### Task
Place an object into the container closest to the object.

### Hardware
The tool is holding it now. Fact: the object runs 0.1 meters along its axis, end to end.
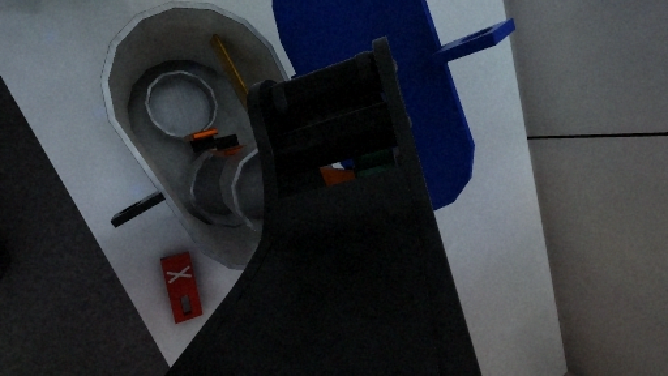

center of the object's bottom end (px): (260, 183)
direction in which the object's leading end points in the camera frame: [-0.45, -0.09, 0.89]
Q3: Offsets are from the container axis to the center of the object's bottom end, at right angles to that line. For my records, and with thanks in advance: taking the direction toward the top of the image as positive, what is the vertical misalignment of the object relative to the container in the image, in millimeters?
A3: +9 mm
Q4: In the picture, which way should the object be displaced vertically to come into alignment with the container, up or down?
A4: Down
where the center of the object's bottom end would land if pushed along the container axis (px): (240, 176)
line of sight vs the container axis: 13°
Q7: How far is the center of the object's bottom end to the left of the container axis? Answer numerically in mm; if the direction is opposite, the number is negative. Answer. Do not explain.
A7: -5
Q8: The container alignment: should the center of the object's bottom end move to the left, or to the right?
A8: left
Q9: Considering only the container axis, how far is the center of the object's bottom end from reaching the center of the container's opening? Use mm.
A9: Hard to tell when looking along the axis: about 39 to 66 mm. A side view would help.
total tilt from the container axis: 1°
